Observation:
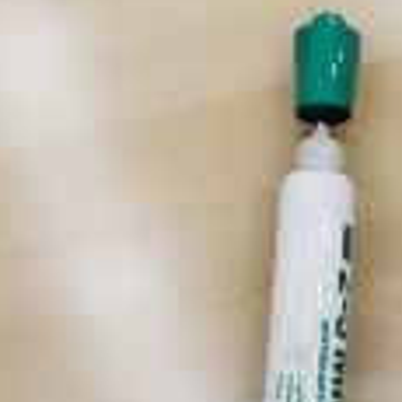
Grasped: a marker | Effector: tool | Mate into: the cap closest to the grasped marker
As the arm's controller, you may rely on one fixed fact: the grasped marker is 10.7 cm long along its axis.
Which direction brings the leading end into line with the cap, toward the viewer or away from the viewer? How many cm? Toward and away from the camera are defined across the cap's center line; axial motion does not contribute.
Can't tell exactly from this view: probably between 0.50 cm toward and 0.50 cm away. A closer look or another angle would help.

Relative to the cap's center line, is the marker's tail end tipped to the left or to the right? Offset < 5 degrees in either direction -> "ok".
ok

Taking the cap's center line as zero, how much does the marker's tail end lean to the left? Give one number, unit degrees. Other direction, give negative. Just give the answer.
0
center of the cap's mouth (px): (323, 114)
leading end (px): (321, 123)
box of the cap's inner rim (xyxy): [296, 103, 350, 125]
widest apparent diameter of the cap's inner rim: 55 px
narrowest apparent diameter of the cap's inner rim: 21 px
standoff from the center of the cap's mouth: 0.27 cm
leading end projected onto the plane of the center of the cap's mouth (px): (322, 113)
